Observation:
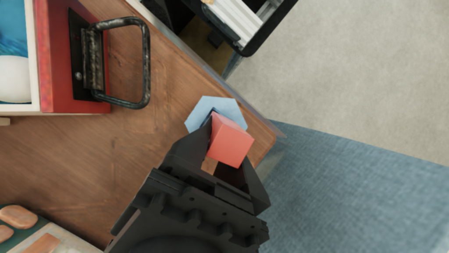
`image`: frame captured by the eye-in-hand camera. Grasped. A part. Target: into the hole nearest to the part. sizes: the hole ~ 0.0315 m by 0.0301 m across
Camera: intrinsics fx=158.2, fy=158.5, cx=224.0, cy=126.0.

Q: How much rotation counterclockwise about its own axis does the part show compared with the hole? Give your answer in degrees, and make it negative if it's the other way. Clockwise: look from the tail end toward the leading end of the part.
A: 8

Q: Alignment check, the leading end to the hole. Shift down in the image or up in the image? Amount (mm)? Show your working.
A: Leading end at [218, 127], hole at [217, 125]
Gap along the axis ≈ 6.9 mm
Pushed straight in, it lands at [217, 126]
Its miss has a component of 1.7 px down in the image
Scale that way ≈ 0.86 px/mm
Offset = 1.7 / 0.86 = 2.0 mm
=> up, 2.0 mm

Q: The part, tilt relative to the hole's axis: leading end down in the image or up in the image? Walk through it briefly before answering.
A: Leading end at [218, 127]
50 mm back along its center line: [227, 142]
If it were straight, that would be at [225, 131]
The difference has a component of 11.6 px down in the image
At about 1.23 px/mm, that's 11.6 / 1.23 = 9.4 mm
Its tail end leans asin(9.4 / 50) = 11° that way, so its leading end points up in the image
=> up

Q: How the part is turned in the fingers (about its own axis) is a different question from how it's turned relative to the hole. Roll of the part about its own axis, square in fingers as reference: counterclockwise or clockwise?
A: counterclockwise

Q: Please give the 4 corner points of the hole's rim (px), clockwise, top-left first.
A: [213, 106], [235, 122], [221, 143], [198, 128]

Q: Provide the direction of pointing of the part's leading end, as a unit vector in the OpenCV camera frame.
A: [-0.19, -0.25, 0.95]

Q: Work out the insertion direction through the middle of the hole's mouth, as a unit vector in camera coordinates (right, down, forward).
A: [-0.15, -0.06, 0.99]

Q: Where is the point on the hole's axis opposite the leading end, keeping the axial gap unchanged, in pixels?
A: [217, 125]
